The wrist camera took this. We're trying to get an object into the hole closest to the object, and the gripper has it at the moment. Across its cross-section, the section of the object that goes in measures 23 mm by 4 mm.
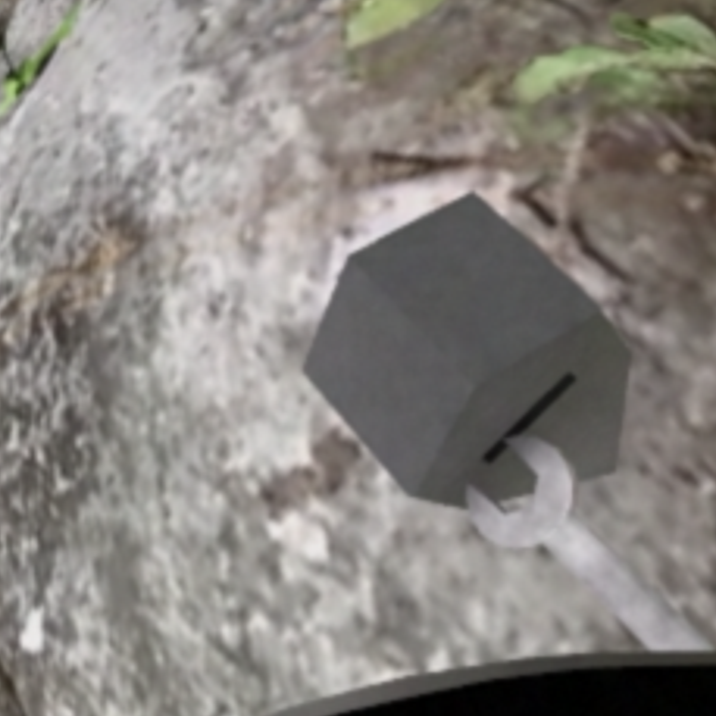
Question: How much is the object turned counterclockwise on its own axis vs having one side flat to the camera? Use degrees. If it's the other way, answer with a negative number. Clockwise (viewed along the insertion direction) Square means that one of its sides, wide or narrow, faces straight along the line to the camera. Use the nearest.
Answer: +12
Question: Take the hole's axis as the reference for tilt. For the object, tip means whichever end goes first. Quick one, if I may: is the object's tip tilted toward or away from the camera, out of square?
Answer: Away
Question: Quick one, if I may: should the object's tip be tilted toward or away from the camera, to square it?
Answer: Toward
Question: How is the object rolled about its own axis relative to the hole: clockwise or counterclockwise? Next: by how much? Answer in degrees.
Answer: Counterclockwise, 3°
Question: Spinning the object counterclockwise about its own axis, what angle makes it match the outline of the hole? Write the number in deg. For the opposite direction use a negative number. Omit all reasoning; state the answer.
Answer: -3
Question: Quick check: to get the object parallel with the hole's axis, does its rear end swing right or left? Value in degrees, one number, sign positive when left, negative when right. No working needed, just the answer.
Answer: +4
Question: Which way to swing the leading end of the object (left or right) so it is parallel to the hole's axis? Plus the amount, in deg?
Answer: Right, 4°
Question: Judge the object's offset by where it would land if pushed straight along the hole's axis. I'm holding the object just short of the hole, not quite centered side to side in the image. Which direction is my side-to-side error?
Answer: Leftward.
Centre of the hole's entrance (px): (528, 418)
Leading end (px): (488, 461)
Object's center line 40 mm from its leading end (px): (627, 595)
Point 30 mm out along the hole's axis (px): (626, 524)
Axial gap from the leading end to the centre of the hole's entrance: 1.1 mm
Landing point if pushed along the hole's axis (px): (484, 457)
